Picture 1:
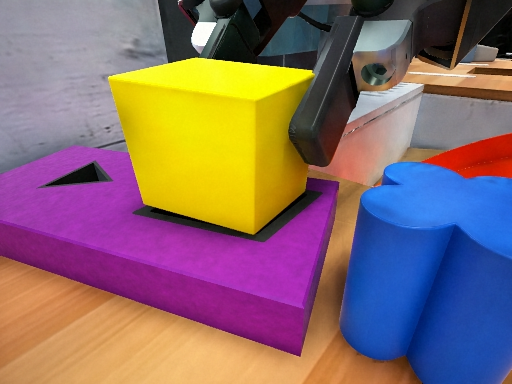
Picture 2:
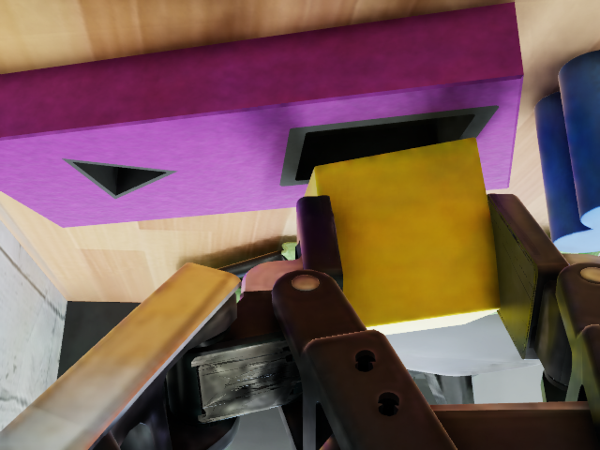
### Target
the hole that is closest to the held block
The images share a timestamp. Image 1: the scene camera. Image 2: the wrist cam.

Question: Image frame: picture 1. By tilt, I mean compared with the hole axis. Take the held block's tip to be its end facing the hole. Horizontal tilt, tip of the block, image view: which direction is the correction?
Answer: Right

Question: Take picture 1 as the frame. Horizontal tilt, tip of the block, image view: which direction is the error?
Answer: Left

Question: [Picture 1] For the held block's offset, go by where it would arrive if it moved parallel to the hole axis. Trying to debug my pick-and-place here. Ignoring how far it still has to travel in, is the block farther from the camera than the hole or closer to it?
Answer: Closer

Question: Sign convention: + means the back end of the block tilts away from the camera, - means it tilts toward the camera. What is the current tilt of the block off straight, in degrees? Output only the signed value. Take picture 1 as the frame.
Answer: -7

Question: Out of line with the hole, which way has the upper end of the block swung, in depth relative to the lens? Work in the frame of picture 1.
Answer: Toward the lens

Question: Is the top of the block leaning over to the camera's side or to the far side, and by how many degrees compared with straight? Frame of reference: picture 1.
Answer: To the camera's side, 7 degrees.

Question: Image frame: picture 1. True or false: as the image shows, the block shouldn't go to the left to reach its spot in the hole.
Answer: True

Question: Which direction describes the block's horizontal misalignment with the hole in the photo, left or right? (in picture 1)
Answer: Left
